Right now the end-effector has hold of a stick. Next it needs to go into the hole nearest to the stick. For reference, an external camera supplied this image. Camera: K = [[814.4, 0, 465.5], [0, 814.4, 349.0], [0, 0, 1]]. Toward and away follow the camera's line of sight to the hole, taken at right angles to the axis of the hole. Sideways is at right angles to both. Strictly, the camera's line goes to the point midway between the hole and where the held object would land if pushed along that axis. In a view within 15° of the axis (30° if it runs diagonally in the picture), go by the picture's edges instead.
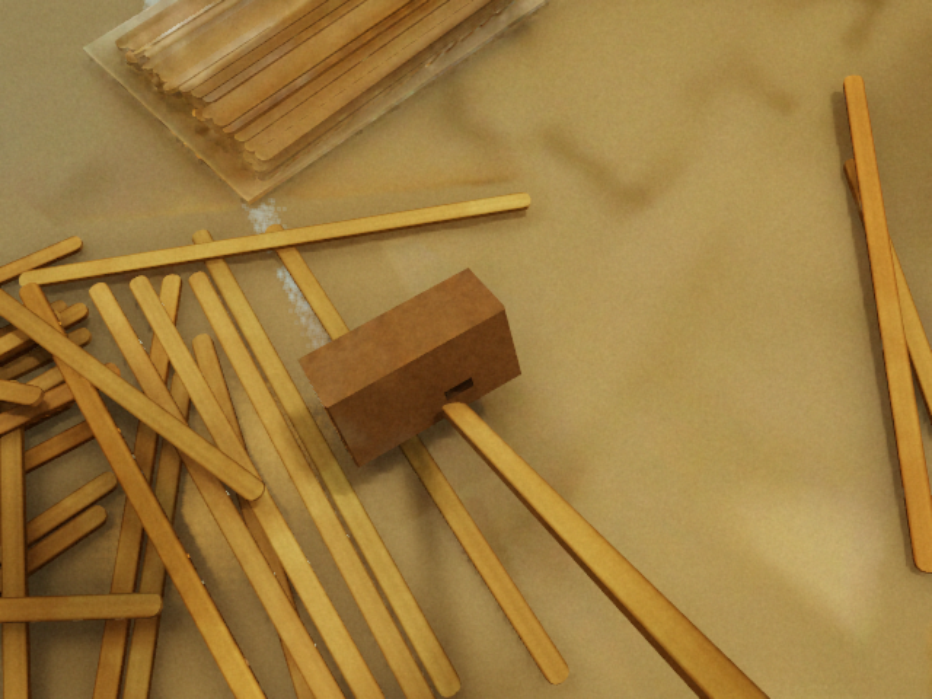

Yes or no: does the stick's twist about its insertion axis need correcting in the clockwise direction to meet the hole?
No

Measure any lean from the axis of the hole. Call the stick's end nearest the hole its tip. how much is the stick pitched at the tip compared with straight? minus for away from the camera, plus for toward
-25°

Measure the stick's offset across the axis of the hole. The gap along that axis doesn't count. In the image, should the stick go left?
No

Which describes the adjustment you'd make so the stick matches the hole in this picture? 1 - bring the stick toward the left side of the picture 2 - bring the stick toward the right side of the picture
2
